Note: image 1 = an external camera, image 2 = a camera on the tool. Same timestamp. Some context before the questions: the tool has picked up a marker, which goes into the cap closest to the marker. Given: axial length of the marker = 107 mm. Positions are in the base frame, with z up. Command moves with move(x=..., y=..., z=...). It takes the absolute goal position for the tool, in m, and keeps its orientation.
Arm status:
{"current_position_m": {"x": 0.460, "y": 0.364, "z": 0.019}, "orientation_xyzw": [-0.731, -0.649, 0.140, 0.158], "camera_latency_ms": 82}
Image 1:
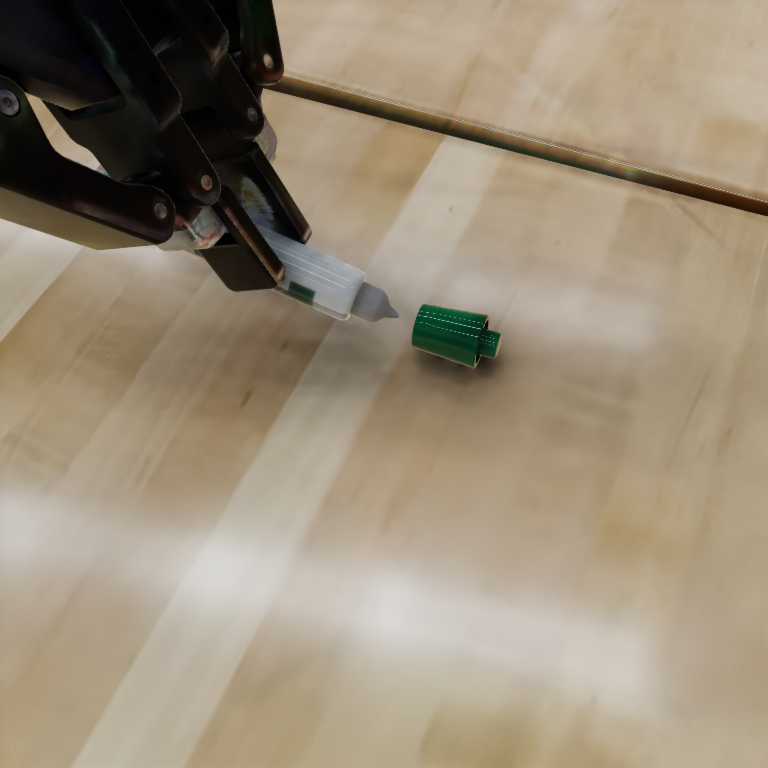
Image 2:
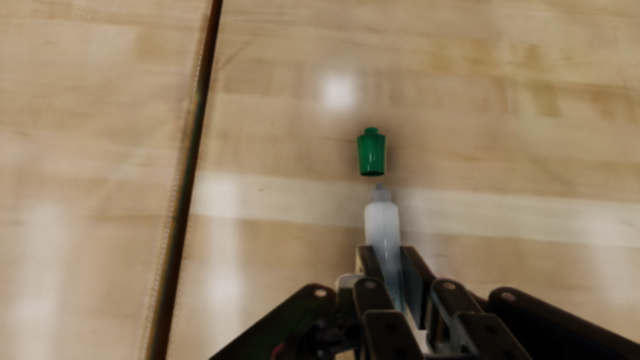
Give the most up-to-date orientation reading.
[-0.731, -0.649, 0.140, 0.158]
